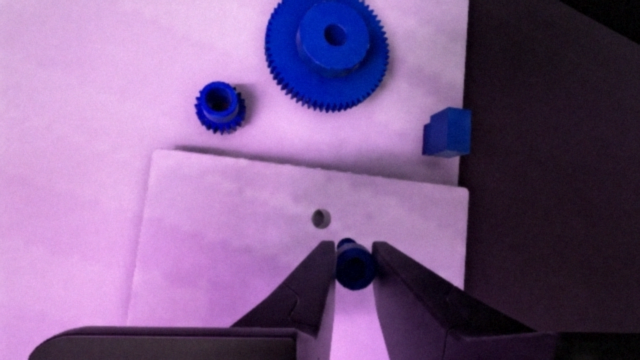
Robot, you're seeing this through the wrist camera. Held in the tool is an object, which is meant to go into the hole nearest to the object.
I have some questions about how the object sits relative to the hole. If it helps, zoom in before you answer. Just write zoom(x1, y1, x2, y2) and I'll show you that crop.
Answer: zoom(280, 190, 410, 320)
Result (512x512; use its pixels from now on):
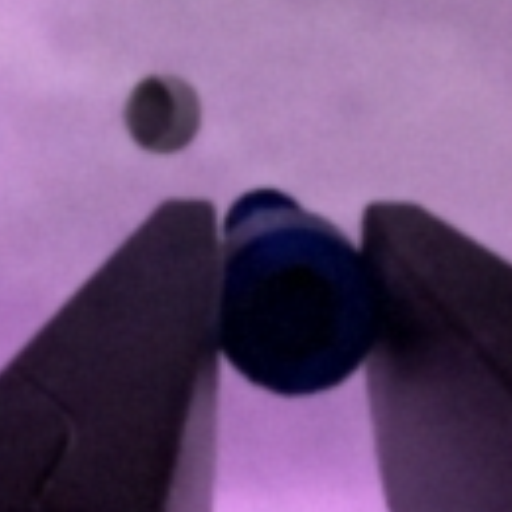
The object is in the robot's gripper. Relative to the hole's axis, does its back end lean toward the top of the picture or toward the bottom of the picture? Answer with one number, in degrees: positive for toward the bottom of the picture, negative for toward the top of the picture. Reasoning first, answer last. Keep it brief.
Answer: Leading end at (264, 230)
20 mm back along its center line: (283, 282)
If it were straight, that would be at (336, 257)
The difference has a component of 24.3 px toward the bottom of the picture
At about 12.48 px/mm, that's 24.3 / 12.48 = 1.9 mm
Its back end leans asin(1.9 / 20) = 5° that way, so its leading end points toward the top of the picture
Answer: 5
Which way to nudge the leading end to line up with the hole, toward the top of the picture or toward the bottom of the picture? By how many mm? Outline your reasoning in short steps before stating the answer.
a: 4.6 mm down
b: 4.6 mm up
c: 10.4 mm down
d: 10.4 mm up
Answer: Leading end at (264, 230), hole at (163, 113)
Gap along the axis ≈ 27.4 mm
Pushed straight in, it lands at (196, 203)
Its miss has a component of 91.1 px toward the bottom of the picture
Scale that way ≈ 8.73 px/mm
Offset = 91.1 / 8.73 = 10.4 mm
Answer: d
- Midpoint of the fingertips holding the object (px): (273, 263)
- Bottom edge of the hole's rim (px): (163, 152)
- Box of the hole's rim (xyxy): [125, 74, 201, 152]
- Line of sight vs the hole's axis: 13 degrees
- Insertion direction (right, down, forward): [-0.21, 0.08, 0.97]
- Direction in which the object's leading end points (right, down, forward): [0.00, -0.01, 1.00]
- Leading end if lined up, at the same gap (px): (226, 121)
